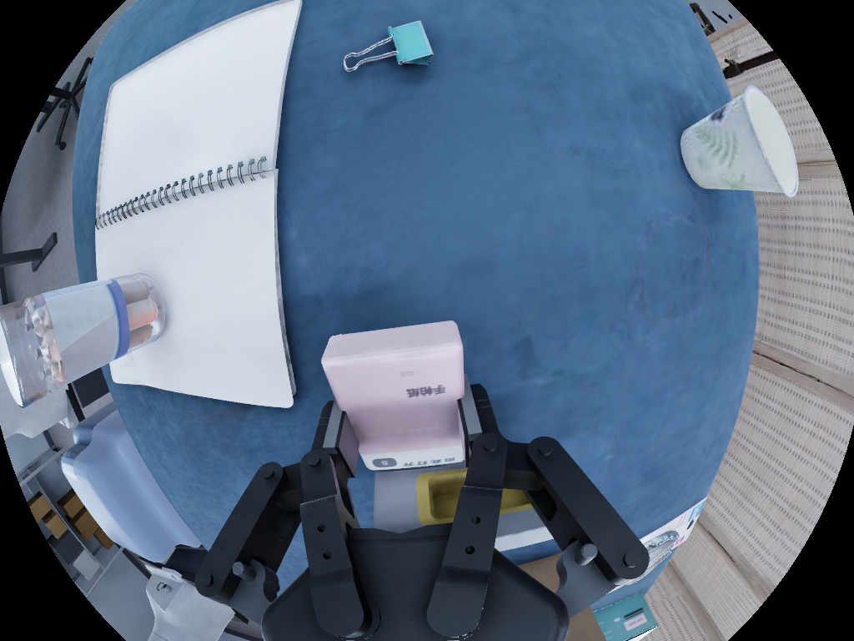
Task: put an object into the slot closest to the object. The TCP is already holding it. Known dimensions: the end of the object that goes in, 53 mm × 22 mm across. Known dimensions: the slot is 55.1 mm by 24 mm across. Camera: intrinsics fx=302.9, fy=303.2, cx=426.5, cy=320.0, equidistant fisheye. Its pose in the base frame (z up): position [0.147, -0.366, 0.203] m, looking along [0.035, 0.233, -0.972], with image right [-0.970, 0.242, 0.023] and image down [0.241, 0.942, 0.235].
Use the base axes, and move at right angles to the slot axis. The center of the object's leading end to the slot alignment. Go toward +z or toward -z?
+z
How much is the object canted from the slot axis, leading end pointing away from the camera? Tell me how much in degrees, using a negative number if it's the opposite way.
-5.1
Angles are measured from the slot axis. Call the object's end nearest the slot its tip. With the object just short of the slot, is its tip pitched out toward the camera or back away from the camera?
Out toward the camera
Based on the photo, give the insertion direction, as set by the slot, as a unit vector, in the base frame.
[0.11, 0.93, -0.36]
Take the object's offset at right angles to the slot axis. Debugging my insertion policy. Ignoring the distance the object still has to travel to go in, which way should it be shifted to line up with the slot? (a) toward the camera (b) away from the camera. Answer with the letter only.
a
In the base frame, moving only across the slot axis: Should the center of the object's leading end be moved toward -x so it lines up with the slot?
yes
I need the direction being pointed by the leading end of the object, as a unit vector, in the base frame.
[0.11, 0.96, -0.27]
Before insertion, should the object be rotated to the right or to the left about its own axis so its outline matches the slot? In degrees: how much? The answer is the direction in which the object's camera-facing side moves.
right, 0.2°
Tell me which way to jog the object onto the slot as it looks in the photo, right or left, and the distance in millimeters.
Right, 33 millimeters
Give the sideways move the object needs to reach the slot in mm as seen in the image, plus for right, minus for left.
+33 mm
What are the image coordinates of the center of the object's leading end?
x=416, y=453
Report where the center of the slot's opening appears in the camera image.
x=484, y=490
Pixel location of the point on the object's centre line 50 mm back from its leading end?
x=399, y=386
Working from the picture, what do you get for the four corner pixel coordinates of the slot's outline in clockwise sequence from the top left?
x=427, y=477, x=532, y=460, x=544, y=500, x=431, y=519
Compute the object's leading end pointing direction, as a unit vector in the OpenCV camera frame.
[0.12, 0.86, 0.49]
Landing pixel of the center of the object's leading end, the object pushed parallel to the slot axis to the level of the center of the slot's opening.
x=416, y=454
